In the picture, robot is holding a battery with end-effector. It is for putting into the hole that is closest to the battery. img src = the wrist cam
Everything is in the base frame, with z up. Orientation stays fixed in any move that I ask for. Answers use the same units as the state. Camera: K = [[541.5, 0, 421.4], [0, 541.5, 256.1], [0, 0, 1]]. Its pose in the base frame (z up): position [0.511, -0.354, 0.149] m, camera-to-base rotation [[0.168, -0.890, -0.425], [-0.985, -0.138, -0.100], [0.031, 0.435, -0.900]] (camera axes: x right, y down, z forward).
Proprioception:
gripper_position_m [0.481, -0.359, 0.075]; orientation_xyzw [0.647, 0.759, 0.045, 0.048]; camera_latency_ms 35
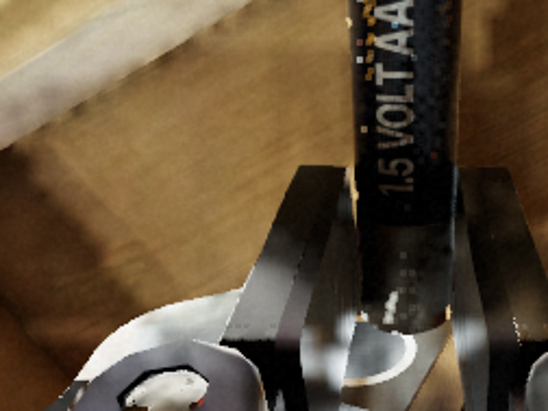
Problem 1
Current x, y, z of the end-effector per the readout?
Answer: [0.481, -0.359, 0.075]
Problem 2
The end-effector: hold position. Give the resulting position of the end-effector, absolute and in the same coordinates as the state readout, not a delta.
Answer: [0.481, -0.359, 0.075]
